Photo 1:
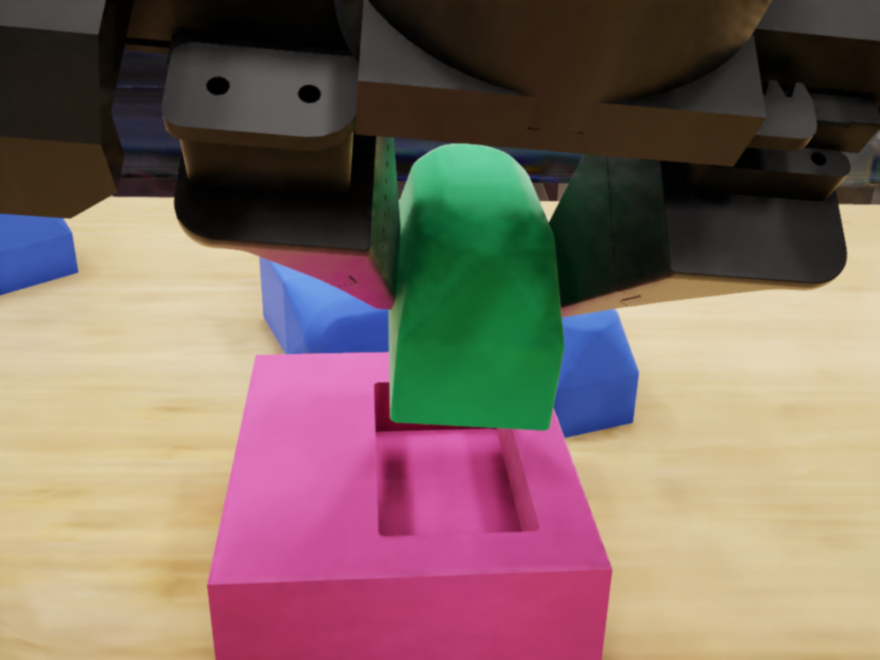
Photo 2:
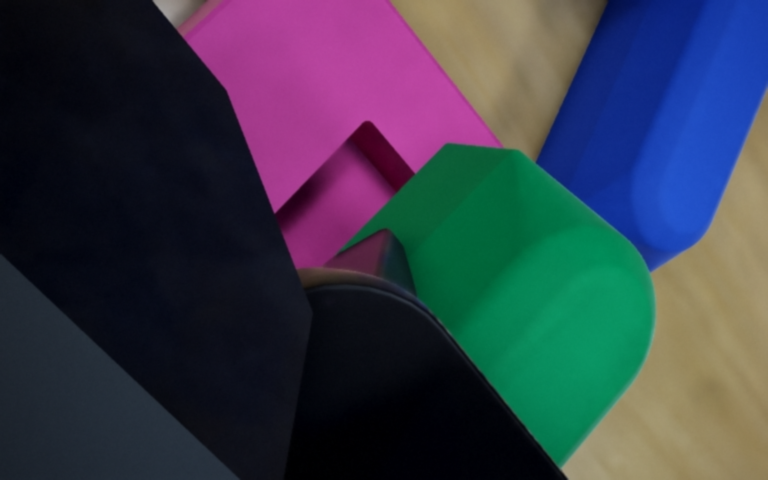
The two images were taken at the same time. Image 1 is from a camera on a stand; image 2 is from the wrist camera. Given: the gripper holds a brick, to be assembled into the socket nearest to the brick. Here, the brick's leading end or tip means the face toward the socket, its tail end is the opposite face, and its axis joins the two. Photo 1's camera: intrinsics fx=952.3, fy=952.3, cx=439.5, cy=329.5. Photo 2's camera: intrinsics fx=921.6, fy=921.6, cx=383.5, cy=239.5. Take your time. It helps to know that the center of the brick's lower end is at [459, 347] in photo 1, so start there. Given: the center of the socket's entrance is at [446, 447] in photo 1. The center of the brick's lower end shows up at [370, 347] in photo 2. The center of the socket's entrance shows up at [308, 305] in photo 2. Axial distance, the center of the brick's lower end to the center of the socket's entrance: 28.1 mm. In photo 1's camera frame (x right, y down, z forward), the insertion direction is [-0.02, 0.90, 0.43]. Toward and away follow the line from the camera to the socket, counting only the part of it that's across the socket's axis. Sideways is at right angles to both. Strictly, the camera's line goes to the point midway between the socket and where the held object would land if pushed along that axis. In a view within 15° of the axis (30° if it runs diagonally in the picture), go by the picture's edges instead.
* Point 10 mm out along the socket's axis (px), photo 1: [447, 411]
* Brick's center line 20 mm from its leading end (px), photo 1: [469, 267]
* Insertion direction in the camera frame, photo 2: [-0.44, -0.06, 0.90]
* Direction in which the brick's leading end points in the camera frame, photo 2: [-0.46, -0.15, 0.88]
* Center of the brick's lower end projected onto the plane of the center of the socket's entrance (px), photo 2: [306, 323]
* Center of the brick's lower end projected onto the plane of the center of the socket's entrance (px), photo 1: [456, 453]
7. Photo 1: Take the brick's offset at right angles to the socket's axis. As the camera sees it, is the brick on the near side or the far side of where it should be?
the near side
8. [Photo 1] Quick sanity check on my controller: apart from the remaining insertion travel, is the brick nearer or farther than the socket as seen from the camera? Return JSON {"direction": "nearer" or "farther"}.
{"direction": "nearer"}
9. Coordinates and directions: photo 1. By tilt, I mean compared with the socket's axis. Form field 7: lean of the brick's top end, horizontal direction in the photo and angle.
Right, 5°
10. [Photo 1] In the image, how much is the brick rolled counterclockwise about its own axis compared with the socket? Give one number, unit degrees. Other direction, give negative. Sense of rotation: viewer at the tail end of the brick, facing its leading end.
-1
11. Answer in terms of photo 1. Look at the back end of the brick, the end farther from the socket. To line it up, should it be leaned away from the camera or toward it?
Away
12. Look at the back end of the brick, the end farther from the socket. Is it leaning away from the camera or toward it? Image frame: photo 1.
Toward it
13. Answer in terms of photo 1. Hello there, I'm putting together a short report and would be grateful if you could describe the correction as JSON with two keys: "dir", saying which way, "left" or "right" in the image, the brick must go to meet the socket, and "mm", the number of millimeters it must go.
{"dir": "left", "mm": 2.2}
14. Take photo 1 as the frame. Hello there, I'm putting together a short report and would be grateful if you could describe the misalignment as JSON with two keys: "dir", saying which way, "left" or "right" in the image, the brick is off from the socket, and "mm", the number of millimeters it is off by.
{"dir": "right", "mm": 2.2}
